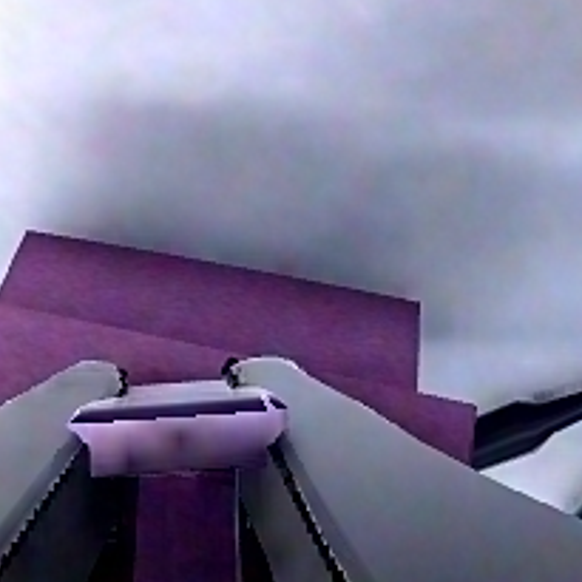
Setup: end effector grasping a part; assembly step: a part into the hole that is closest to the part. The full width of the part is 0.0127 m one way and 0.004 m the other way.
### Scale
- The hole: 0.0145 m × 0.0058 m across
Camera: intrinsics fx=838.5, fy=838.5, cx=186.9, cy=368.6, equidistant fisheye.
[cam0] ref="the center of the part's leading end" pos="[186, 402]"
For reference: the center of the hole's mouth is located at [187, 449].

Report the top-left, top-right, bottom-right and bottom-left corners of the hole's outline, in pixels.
[126, 408], [261, 438], [250, 490], [112, 459]
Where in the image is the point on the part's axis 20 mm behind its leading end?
[183, 415]
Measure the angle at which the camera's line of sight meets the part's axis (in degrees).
3
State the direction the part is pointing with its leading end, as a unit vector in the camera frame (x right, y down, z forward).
[0.01, -0.01, 1.00]
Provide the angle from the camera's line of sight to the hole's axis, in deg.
19
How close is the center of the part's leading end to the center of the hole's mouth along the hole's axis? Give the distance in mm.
3.8 mm
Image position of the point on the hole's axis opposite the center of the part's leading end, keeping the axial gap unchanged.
[187, 436]
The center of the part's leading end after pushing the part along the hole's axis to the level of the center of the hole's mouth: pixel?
[186, 415]
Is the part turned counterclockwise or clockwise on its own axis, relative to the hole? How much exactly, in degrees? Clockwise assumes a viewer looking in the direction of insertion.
17° counterclockwise
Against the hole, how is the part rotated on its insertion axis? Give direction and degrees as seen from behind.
Anticlockwise 17°
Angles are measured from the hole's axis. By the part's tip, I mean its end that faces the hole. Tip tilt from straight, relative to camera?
25° away from the camera.
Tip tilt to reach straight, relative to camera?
25° toward the camera.
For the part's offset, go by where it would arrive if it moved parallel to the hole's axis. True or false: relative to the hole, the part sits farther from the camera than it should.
True
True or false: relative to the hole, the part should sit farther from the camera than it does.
False
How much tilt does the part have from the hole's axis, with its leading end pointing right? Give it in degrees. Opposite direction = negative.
1
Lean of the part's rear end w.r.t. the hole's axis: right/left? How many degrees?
1° left
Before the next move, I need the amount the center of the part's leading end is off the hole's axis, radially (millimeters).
3.7
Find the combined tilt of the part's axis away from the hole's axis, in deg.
25
